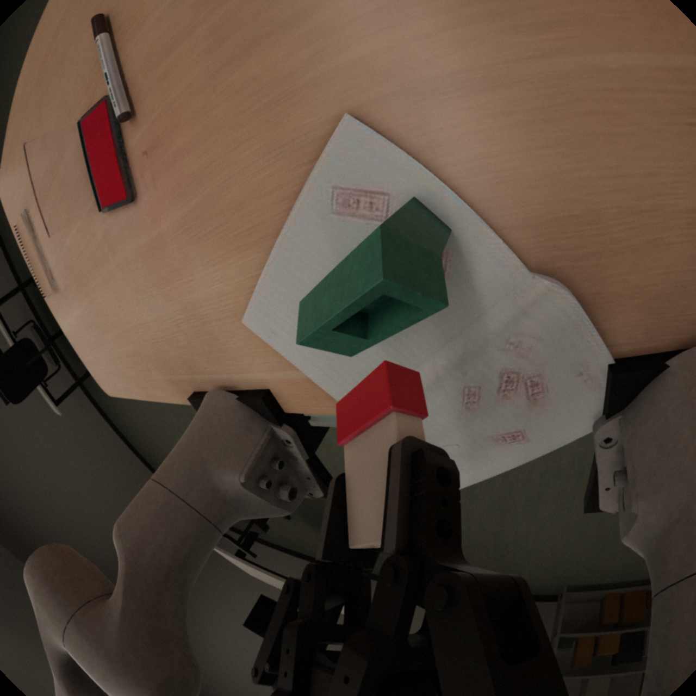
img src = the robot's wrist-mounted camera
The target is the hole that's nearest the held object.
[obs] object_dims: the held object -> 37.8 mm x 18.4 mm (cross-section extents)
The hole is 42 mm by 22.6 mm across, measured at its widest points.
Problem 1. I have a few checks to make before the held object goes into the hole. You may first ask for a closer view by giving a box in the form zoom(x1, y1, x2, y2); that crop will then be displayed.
zoom(240, 250, 500, 510)
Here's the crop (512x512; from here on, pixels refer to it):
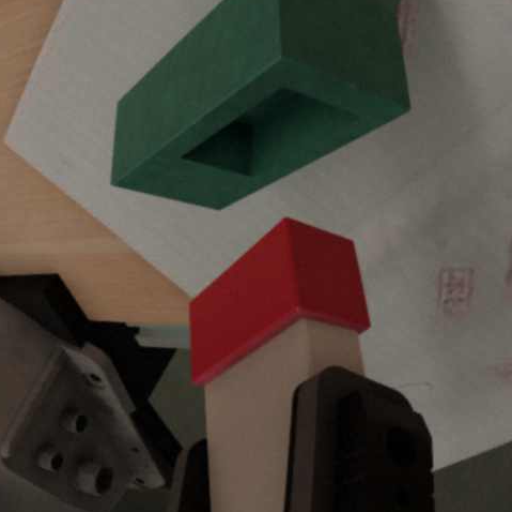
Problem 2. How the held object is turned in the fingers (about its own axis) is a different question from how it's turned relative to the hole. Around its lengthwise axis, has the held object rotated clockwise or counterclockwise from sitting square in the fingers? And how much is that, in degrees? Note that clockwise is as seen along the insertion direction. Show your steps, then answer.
Across its leading end, its midline runs from (231, 262) to (299, 282)
Square in the fingers, that would run from (231, 262) to (300, 282)
So it's rolled about 1° clockwise
=> 1° clockwise
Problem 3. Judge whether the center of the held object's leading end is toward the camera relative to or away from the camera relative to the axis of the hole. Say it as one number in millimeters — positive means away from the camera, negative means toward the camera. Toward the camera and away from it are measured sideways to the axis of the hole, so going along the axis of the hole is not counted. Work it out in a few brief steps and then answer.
Leading end at (266, 273), hole at (265, 138)
Gap along the axis ≈ 32.4 mm
Pushed straight in, it lands at (264, 139)
Its miss has a component of 0.9 px away from the camera
Scale that way ≈ 1.87 px/mm
Offset = 0.9 / 1.87 = 0.5 mm
=> 0.5
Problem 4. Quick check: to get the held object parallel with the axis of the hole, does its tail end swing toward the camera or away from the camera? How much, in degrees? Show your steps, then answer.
If it were straight, the held object would be seen about 76° from end-on
It's seen about 58° from end-on
Its tail end leans 76 - 58 = 18° toward the camera, so its leading end points away from the camera
=> 18° away
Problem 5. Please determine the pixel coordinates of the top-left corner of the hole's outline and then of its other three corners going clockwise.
(180, 157), (282, 86), (362, 116), (253, 177)
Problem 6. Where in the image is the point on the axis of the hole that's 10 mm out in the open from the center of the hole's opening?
(266, 177)
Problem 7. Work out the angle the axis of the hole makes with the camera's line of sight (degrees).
64
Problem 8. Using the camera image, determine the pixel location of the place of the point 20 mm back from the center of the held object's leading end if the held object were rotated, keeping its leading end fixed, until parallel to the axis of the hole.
(267, 364)
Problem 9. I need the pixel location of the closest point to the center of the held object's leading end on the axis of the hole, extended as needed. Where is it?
(268, 272)
